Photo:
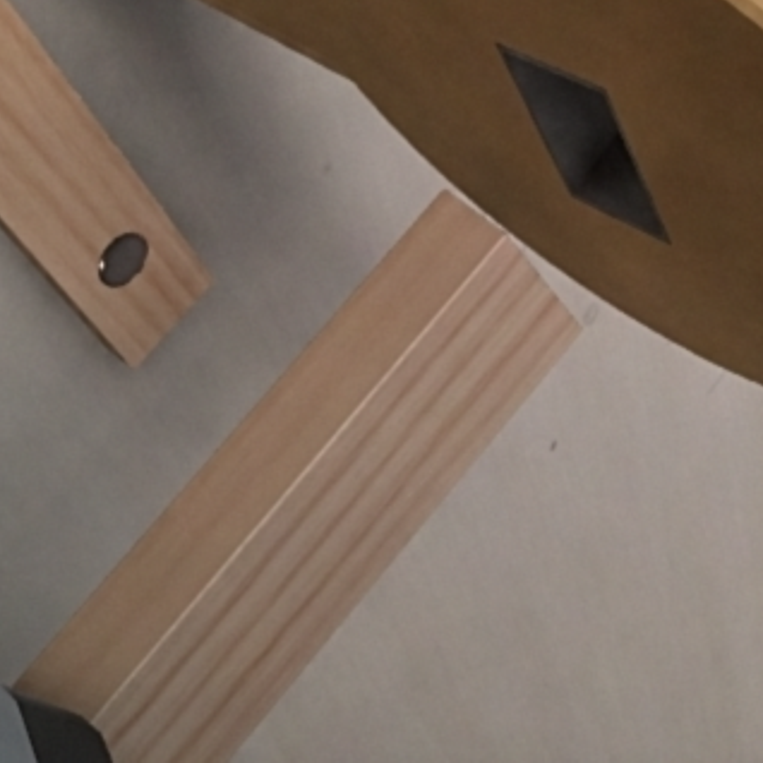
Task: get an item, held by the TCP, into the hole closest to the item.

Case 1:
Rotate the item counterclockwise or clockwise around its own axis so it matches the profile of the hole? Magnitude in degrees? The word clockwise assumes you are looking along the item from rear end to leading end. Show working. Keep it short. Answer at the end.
Across its leading end, its midline runs from (486, 237) to (549, 284)
Matched to the hole, that would run from (486, 237) to (548, 284)
So it's rolled about 0°
Final answer: 0°
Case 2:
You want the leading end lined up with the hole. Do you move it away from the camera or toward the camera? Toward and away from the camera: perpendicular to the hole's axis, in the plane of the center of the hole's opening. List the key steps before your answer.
Leading end at (516, 260), hole at (586, 147)
Gap along the axis ≈ 10.0 mm
Pushed straight in, it lands at (588, 164)
Its miss has a component of 12.3 px away from the camera
Scale that way ≈ 4.27 px/mm
Offset = 12.3 / 4.27 = 2.9 mm
Final answer: toward
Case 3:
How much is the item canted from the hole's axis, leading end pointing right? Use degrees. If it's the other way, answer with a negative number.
3
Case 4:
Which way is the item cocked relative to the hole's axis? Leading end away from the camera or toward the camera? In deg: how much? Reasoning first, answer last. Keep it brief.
If it were straight, the item would be seen about 75° from end-on
It's seen about 83° from end-on
Its rear end leans 83 - 75 = 8° away from the camera, so its leading end points toward the camera
Final answer: 8° toward
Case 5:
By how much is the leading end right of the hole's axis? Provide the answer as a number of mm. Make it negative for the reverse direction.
1.0
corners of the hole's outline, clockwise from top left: (501, 50), (603, 93), (665, 238), (572, 192)
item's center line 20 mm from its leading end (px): (347, 459)
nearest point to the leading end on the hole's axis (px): (512, 244)
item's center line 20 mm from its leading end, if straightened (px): (359, 469)
